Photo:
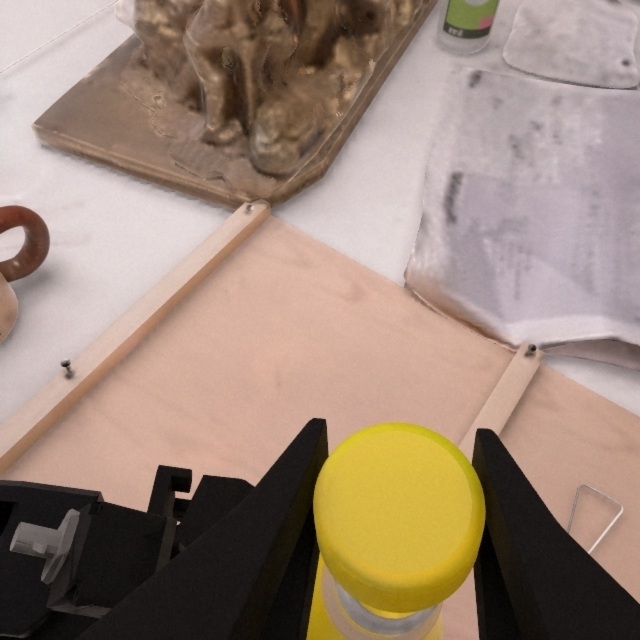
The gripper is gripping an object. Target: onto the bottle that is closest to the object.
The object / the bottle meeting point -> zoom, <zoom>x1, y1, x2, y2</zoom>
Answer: <zoom>270, 390, 520, 640</zoom>
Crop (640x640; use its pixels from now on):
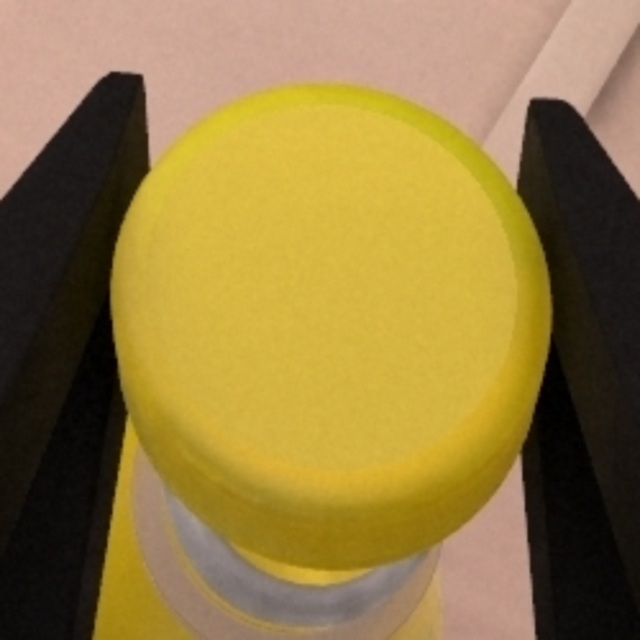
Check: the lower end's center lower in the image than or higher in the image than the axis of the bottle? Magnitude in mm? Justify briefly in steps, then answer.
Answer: Lower end at [324, 350], bottle at [307, 458]
Gap along the axis ≈ 35.2 mm
Pushed straight on, it lands at [273, 454]
Its miss has a component of 3.8 px toward the top of the picture
Scale that way ≈ 11.13 px/mm
Offset = 3.8 / 11.13 = 0.3 mm
So: Higher, 0.3 mm
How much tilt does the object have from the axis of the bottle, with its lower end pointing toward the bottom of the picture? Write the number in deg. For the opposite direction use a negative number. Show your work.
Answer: Lower end at [324, 350]
10 mm back along its center line: [326, 311]
If it were straight, that would be at [343, 310]
The difference has a component of 0.4 px toward the bottom of the picture
At about 14.14 px/mm, that's 0.4 / 14.14 = 0.0 mm
Its upper end leans asin(0.0 / 10) = 0° that way
So: 0
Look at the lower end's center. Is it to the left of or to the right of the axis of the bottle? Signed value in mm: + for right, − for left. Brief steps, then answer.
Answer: Lower end at [324, 350], bottle at [307, 458]
Gap along the axis ≈ 35.2 mm
Pushed straight on, it lands at [273, 454]
Its miss has a component of 33.6 px left
Scale that way ≈ 10.5 px/mm
Offset = 33.6 / 10.5 = 3.2 mm
So: -3.2
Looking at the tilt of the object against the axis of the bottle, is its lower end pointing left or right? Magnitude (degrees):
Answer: Right, 7°
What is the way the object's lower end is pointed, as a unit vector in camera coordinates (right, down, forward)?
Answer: [0.09, 0.56, 0.83]
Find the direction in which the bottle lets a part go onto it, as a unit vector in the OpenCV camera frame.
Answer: [-0.03, 0.56, 0.83]
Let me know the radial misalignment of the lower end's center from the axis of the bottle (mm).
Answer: 3.2 mm
